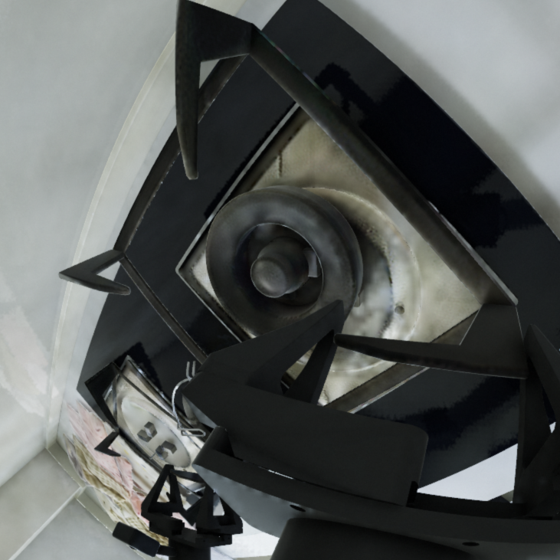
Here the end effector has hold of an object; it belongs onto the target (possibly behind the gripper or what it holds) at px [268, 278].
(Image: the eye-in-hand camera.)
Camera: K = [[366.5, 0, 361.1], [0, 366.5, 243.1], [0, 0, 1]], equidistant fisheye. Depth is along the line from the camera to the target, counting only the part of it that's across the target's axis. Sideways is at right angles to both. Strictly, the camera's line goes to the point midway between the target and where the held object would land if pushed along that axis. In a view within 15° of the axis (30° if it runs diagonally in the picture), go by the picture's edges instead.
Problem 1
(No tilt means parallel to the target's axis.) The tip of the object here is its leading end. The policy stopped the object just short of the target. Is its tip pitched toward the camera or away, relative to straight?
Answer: Its tip is pitched toward the camera.
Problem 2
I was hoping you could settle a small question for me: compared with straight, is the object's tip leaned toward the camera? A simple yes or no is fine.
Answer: Yes
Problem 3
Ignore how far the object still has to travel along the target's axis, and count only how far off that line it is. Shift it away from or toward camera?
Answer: Away
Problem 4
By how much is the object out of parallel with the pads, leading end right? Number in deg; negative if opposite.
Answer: 0
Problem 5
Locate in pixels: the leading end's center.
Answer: (259, 276)
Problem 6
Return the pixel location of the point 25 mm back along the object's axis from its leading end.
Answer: (237, 292)
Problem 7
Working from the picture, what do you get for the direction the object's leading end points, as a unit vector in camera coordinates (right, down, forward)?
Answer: [0.28, -0.30, 0.91]
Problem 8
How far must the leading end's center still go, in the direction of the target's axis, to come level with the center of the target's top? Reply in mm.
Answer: 26 mm
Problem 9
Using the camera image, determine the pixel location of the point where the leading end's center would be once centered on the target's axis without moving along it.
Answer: (250, 293)
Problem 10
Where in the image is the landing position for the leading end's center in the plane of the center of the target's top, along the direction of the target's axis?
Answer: (277, 262)
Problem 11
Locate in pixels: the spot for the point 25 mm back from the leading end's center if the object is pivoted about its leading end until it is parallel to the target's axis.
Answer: (238, 292)
